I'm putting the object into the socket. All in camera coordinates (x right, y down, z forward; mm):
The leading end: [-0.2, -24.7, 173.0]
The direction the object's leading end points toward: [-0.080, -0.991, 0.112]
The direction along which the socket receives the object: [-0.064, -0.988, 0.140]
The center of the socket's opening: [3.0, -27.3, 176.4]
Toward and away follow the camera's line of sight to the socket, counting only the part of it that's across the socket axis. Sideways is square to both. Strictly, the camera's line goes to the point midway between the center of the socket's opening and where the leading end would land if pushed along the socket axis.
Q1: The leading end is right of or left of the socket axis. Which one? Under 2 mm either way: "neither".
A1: left

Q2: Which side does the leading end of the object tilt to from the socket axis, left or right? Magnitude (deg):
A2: 1 degree left

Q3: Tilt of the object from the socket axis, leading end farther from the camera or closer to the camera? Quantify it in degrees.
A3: 2 degrees closer

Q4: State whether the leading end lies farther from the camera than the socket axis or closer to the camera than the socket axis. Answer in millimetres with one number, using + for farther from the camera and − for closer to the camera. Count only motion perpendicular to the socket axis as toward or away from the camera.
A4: -3
